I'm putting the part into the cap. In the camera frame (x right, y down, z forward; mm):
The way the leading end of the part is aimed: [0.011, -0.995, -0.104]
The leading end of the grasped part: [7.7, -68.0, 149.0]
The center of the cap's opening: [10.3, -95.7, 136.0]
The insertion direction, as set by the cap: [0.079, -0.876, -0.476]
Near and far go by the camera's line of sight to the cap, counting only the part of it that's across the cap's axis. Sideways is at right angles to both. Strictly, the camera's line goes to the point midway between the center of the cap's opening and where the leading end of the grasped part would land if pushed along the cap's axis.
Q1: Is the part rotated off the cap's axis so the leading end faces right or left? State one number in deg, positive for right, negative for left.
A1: -5

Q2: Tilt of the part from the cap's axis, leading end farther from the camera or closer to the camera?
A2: farther

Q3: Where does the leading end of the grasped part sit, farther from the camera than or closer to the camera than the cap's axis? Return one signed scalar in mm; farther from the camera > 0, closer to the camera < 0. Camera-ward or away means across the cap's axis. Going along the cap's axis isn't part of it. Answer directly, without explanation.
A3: -1.8
